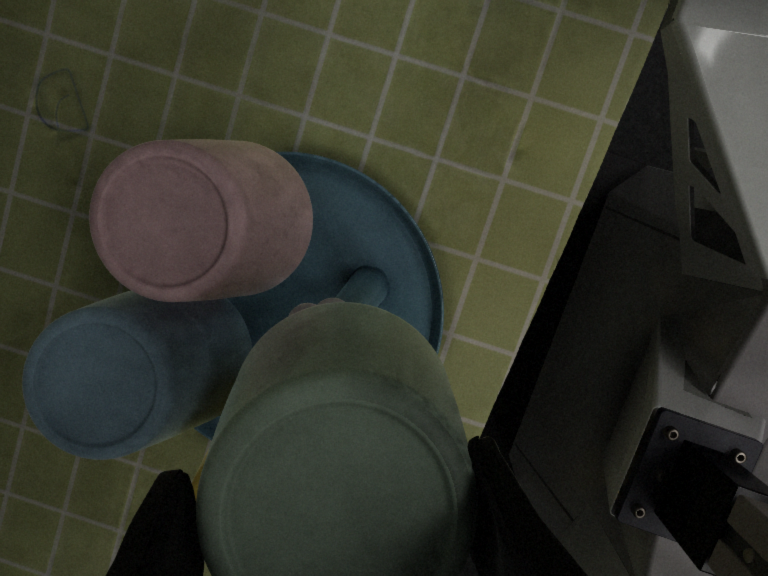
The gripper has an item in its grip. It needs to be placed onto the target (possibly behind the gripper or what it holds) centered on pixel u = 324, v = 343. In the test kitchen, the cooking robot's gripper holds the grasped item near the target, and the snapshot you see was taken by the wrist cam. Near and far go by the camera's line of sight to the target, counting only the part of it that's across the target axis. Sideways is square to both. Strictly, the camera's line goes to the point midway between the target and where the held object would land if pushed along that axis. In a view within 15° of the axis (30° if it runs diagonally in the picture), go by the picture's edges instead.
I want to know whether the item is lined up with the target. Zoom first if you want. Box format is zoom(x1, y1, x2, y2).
zoom(150, 136, 590, 576)
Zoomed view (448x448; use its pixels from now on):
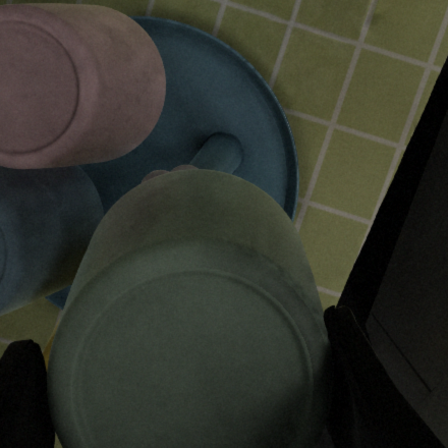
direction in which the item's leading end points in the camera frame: [-0.06, -0.03, 1.00]
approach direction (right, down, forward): [0.06, -0.13, 0.99]
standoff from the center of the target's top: 11.6 mm
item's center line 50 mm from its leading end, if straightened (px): (171, 350)
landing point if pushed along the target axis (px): (201, 270)

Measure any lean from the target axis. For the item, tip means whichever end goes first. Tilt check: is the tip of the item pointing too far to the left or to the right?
left

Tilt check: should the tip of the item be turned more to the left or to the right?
right

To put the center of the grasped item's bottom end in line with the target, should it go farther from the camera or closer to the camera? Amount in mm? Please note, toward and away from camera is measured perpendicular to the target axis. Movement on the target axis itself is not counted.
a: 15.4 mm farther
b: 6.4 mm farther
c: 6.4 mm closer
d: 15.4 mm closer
d

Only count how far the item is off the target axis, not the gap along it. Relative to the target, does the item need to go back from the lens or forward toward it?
Forward toward the lens, 15.4 mm.

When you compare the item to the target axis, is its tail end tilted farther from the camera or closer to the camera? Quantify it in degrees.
closer, 8°

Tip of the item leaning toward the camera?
No
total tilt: 8°
